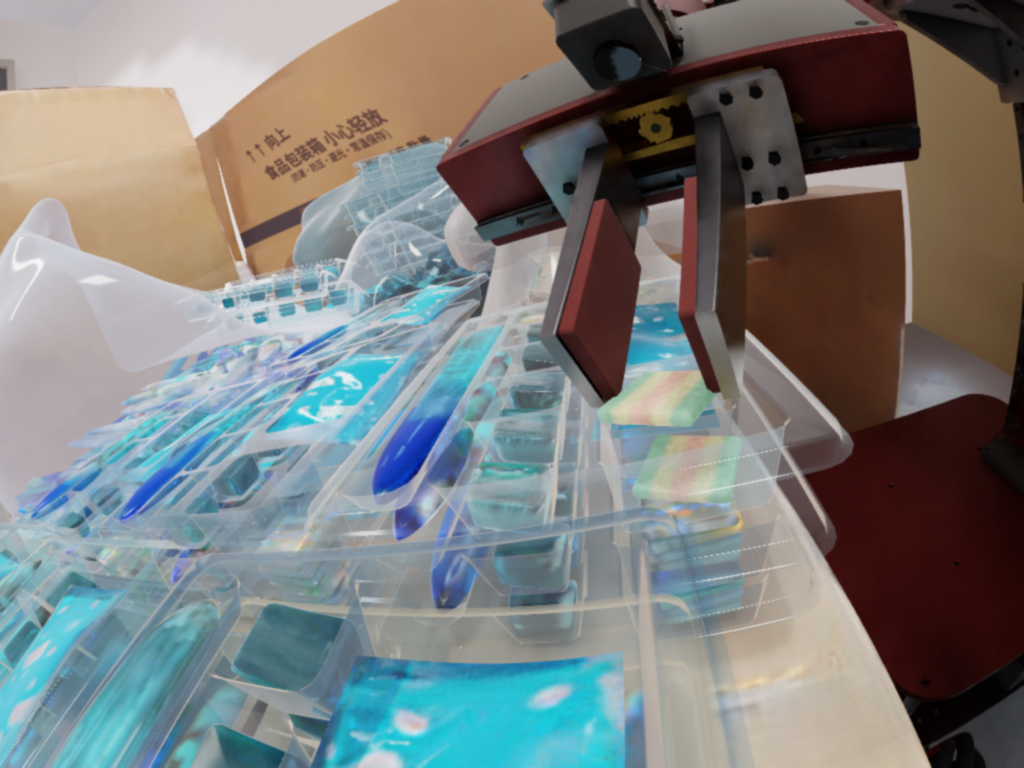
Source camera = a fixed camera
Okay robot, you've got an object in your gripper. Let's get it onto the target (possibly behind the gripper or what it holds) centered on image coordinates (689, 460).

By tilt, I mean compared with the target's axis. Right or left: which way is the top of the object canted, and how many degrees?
Left, 3 degrees

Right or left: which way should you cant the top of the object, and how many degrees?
Right, 3 degrees

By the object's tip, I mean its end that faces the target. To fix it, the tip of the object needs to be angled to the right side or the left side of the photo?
It needs to be angled to the left side.

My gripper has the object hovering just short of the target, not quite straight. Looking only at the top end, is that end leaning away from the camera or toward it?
Away from the camera.

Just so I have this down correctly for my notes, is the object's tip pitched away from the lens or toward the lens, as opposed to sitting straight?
Toward

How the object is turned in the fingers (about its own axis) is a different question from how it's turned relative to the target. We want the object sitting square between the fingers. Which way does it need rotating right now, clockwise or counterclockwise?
It needs rotating counterclockwise, by 11°.

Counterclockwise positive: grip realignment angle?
+11°

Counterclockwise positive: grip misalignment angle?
-11°

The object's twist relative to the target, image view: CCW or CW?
CW

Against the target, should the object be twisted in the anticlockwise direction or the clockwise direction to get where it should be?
anticlockwise

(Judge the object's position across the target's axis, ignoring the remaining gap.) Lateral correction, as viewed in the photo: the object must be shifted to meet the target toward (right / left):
Right

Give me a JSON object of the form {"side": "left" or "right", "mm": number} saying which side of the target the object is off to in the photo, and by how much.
{"side": "left", "mm": 4}

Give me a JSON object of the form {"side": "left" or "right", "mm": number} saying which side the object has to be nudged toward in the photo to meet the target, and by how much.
{"side": "right", "mm": 4}

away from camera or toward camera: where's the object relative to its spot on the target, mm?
away from camera, 1 mm

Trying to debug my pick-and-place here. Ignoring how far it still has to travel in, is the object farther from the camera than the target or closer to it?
Farther
